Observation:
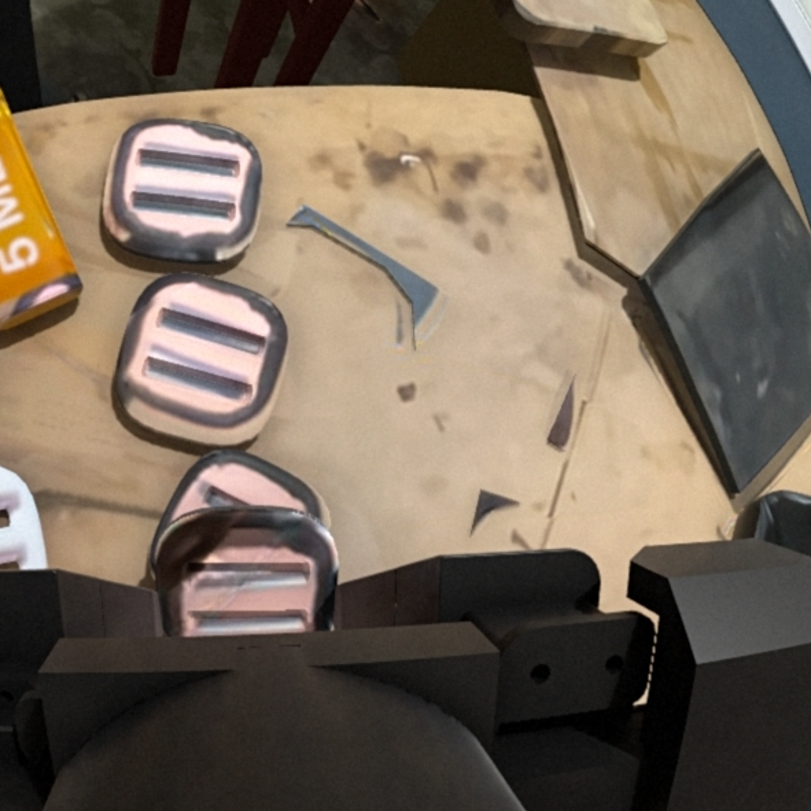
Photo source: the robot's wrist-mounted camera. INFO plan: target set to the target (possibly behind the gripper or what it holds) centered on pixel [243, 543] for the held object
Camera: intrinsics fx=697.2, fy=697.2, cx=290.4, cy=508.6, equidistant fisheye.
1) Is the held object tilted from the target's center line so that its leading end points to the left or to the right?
right

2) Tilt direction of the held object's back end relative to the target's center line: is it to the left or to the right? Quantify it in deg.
10 degrees left

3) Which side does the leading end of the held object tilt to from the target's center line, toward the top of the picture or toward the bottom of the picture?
up

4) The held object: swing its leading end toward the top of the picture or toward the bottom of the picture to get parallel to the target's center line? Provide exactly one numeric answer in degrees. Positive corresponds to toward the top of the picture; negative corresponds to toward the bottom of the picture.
-27

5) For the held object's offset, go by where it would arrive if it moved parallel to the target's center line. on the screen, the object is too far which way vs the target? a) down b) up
a

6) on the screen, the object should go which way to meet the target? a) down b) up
b

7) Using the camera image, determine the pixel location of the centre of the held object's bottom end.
[246, 581]

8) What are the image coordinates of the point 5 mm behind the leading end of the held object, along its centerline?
[246, 592]

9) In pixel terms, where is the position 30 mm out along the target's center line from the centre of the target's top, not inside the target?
[267, 551]

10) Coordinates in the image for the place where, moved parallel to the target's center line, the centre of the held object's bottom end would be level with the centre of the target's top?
[238, 576]

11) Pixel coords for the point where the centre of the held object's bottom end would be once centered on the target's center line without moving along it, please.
[251, 546]
